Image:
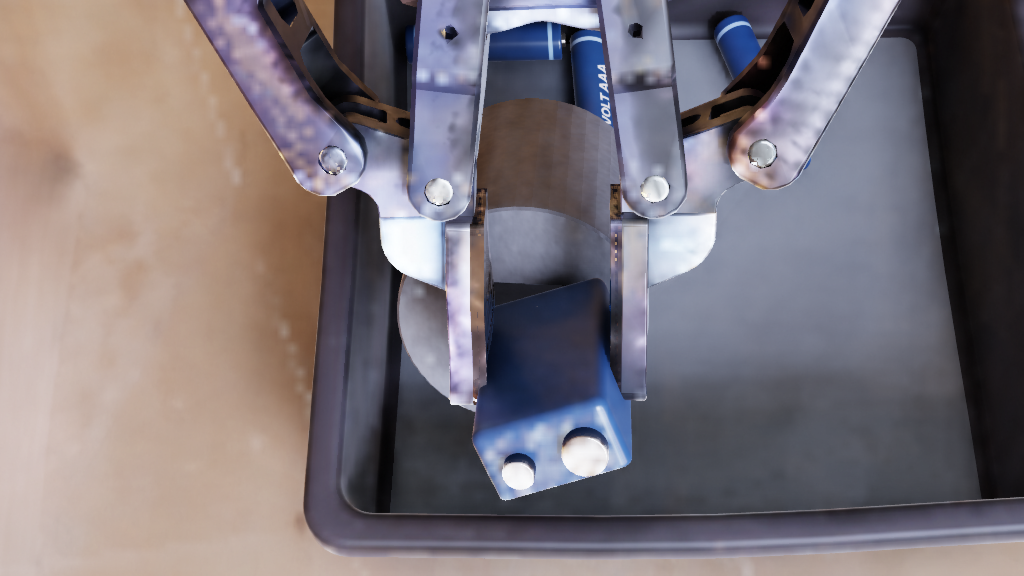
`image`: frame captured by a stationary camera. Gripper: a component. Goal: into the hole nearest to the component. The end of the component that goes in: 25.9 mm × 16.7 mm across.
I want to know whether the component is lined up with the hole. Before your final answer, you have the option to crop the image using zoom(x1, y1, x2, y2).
zoom(350, 196, 730, 576)
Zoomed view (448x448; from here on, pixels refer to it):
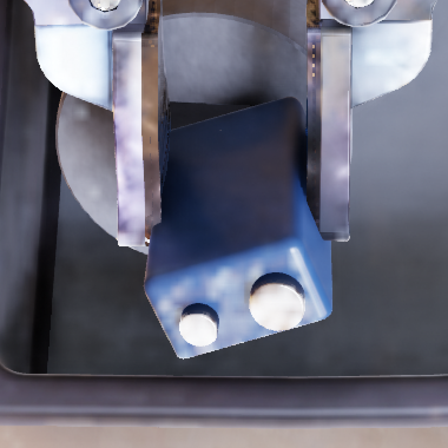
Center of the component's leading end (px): [246, 147]

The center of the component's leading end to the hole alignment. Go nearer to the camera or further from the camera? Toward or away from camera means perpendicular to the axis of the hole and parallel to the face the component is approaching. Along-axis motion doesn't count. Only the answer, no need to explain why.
Further

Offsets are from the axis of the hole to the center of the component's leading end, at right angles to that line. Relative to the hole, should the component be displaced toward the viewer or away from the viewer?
Away from the viewer

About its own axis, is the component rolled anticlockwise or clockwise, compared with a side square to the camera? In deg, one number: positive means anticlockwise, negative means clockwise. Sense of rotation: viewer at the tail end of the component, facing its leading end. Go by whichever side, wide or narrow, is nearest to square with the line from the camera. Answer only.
21

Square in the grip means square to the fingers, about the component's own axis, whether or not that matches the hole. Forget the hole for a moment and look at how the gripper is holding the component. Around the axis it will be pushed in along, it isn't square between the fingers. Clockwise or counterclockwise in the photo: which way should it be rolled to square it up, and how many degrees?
clockwise, 18 degrees

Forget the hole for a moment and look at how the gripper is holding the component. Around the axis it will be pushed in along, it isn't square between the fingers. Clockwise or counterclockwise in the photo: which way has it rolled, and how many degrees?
counterclockwise, 18 degrees
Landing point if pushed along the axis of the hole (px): [247, 133]
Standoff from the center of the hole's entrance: 4.5 mm

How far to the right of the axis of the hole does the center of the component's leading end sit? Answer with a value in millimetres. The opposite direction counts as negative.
7.5

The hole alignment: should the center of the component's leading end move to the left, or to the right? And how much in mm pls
Left, 7.5 mm
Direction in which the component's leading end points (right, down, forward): [0.05, -0.50, 0.86]

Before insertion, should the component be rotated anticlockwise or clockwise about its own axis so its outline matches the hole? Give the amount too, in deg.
Clockwise, 20°

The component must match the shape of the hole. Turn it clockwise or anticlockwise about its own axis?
Clockwise
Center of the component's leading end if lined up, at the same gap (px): [201, 159]
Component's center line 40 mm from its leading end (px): [240, 280]
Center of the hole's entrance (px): [203, 145]
